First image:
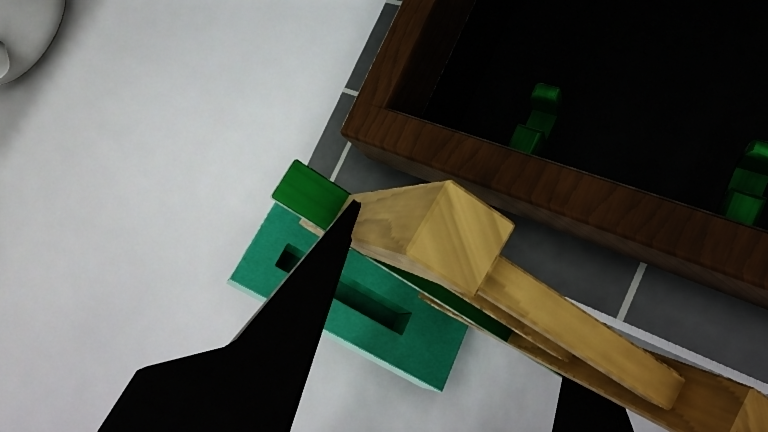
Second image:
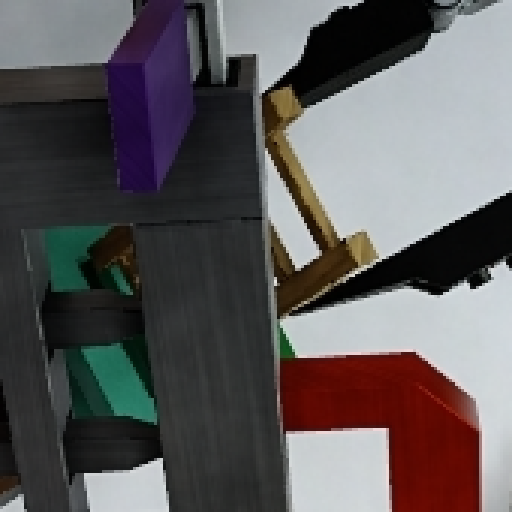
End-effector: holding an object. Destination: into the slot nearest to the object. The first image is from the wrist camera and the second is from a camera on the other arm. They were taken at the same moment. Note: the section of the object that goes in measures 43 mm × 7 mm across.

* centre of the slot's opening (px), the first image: (346, 290)
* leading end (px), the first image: (378, 256)
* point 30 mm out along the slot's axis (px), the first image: (381, 281)
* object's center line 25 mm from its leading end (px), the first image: (406, 266)
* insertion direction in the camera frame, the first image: [-0.35, 0.20, 0.92]
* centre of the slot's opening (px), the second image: (124, 323)
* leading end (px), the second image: (134, 318)
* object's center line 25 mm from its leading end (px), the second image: (180, 283)
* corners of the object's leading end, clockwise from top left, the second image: (86, 249), (106, 242), (181, 385), (161, 395)
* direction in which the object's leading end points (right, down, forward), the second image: [-0.53, 0.29, 0.80]
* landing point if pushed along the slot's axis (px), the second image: (108, 340)
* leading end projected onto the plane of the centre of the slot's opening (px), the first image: (349, 267)
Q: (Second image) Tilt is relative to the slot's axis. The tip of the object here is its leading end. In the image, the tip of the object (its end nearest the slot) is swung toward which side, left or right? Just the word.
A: left
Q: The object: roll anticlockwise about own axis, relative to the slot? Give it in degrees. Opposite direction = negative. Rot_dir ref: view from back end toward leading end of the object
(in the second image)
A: -1
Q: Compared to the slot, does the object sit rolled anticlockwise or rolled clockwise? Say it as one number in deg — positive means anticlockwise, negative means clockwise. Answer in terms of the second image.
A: -1
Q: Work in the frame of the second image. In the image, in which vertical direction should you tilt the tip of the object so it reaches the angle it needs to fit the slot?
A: Up
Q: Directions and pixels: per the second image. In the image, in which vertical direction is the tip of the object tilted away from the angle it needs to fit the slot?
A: Down
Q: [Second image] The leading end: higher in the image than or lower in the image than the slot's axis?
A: lower
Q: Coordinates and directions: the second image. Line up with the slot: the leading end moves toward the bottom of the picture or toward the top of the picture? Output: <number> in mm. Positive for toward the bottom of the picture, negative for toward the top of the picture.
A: -5
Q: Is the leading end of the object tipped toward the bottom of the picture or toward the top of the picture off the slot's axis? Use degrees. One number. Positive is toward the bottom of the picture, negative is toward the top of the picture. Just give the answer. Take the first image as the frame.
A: -10
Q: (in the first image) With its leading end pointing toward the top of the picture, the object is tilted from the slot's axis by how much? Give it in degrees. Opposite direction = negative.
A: 10
